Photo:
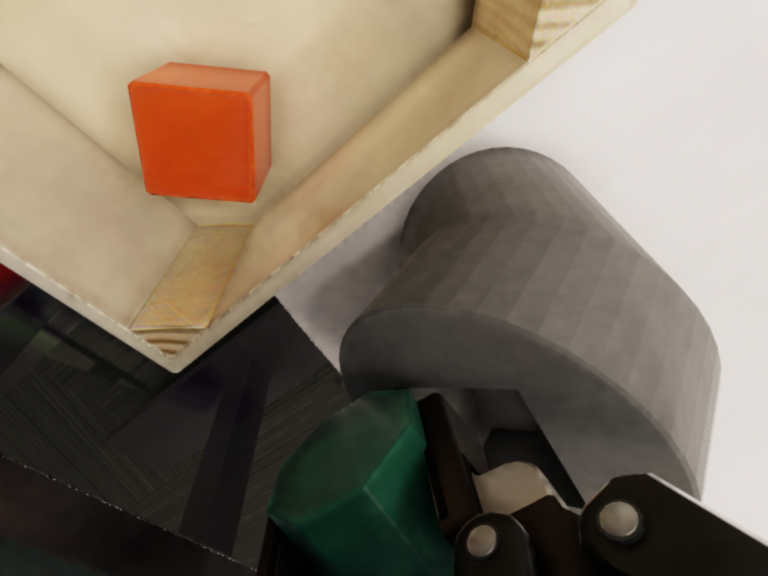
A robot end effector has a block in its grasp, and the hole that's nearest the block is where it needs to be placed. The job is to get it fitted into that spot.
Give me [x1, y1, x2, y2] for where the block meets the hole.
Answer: [300, 166, 710, 576]
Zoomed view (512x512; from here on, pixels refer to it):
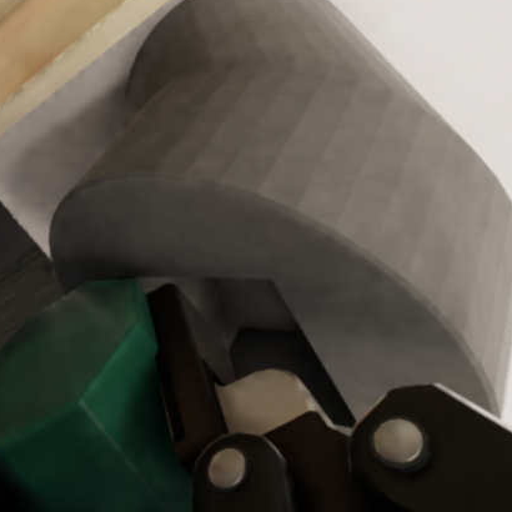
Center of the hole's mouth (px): (231, 348)
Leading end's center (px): (165, 353)
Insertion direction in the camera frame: [0.53, -0.61, 0.59]
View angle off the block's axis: 65°
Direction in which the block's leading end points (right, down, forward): [0.59, -0.56, 0.57]
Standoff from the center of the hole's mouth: 9.0 mm
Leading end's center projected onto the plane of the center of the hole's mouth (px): (185, 318)
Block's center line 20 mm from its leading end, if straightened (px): (113, 442)
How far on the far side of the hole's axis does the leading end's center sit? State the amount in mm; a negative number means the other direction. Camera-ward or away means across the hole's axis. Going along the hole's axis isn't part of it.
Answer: -0.7
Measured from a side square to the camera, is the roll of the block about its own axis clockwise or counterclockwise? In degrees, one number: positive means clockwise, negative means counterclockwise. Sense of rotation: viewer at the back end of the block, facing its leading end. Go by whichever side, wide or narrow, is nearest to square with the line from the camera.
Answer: 34
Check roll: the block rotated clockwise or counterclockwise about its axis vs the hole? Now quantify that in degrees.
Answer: Counterclockwise, 7°
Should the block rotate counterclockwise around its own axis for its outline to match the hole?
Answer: No
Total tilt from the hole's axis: 5°
